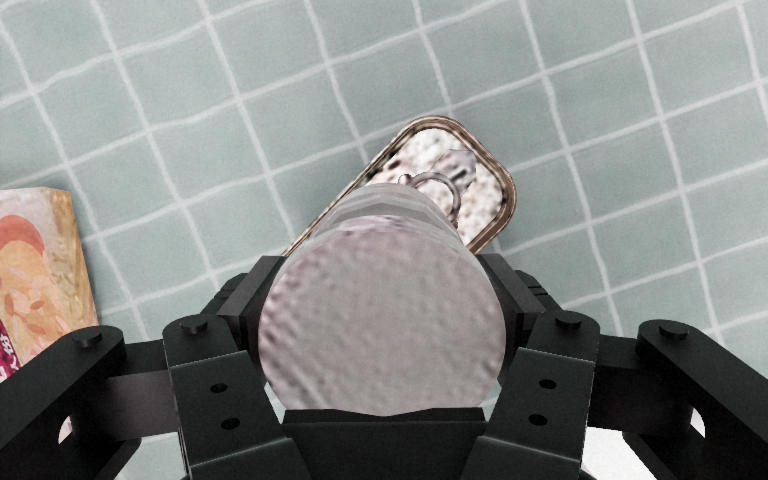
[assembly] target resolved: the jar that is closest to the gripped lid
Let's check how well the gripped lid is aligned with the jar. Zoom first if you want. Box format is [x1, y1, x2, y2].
[220, 70, 630, 480]
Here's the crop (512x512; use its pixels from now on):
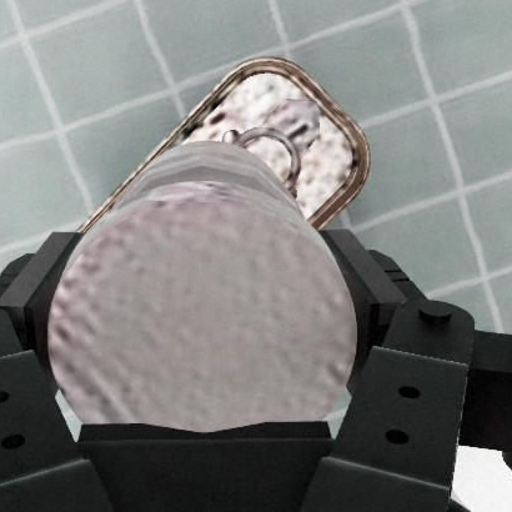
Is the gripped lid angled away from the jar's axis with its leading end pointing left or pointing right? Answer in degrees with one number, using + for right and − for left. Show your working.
Leading end at (202, 317)
10 mm back along its center line: (202, 345)
If it were straight, that would be at (200, 337)
The difference has a component of 2.3 px right
At about 5.69 px/mm, that's 2.3 / 5.69 = 0.4 mm
Its tail end leans asin(0.4 / 10) = 2° that way, so its leading end points left
Answer: -2
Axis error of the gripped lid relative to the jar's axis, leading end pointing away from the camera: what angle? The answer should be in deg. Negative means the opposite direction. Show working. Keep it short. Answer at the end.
If it were straight, the gripped lid would be seen about 20° from end-on
It's seen about 28° from end-on
Its tail end leans 28 - 20 = 8° farther from the camera, so its leading end points closer to the camera
Answer: -8
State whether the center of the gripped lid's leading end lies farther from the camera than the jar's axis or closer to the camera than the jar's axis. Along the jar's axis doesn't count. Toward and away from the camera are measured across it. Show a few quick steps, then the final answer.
Leading end at (202, 317), jar at (205, 266)
Gap along the axis ≈ 27.5 mm
Pushed straight on, it lands at (204, 275)
Its miss has a component of 9.1 px farther from the camera
Scale that way ≈ 4.26 px/mm
Offset = 9.1 / 4.26 = 2.1 mm
Answer: Farther
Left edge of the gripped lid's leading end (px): (57, 311)
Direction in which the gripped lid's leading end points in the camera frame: [-0.01, -0.34, 0.94]
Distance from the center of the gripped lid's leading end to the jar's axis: 2.1 mm
